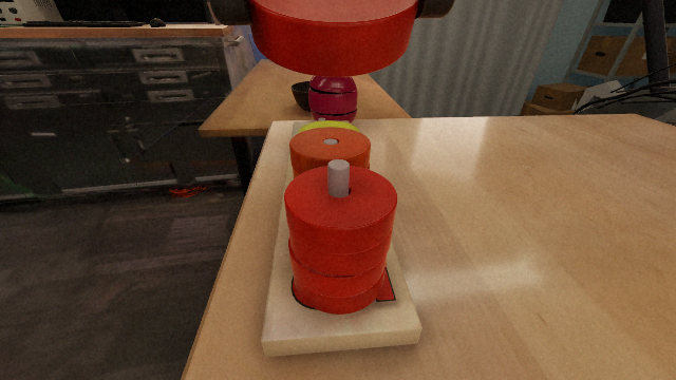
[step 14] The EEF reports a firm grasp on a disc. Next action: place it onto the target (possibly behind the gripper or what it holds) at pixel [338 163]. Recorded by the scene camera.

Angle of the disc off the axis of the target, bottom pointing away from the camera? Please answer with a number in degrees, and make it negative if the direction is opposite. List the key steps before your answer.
If it were straight, the disc would be seen about 87° from end-on
It's seen about 65° from end-on
Its upper end leans 87 - 65 = 22° closer to the camera, so its bottom points farther from the camera
So: 22

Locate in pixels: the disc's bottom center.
[331, 33]

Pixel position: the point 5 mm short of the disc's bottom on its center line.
[332, 10]

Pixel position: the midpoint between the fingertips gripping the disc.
[332, 25]

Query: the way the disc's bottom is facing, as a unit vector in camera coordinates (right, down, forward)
[-0.04, 0.57, 0.82]

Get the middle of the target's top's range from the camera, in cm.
8.2 cm

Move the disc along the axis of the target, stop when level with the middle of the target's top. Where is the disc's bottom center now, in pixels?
[332, 160]
